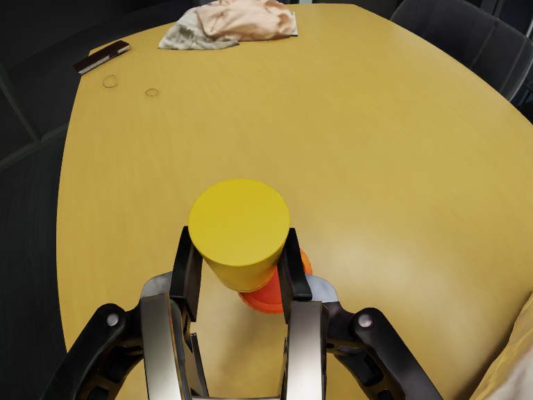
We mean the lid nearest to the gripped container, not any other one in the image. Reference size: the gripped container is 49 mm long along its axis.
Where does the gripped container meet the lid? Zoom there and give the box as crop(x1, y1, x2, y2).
crop(140, 160, 340, 360)
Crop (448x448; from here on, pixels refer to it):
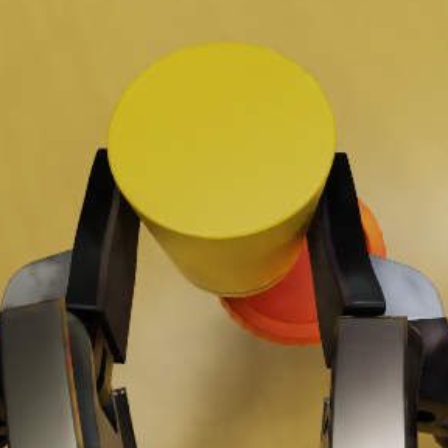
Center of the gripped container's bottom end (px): [234, 232]
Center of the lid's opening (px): [298, 252]
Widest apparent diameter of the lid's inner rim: 143 px
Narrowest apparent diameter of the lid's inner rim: 132 px
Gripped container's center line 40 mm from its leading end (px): [223, 154]
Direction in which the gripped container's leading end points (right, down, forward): [-0.02, 0.59, 0.81]
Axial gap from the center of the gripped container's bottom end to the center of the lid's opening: 13.7 mm
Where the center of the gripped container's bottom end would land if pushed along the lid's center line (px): [237, 250]
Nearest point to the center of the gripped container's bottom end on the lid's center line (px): [300, 235]

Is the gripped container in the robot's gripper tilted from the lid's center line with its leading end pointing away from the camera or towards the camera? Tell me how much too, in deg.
Towards, 1 deg

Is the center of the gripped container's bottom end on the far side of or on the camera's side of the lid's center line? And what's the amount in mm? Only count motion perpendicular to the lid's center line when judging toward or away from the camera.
Far side, 1.7 mm

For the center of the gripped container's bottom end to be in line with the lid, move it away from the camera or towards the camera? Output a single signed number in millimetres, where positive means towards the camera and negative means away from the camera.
1.7

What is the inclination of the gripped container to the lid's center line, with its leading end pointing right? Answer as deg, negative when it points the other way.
-1
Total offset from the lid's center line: 16.6 mm
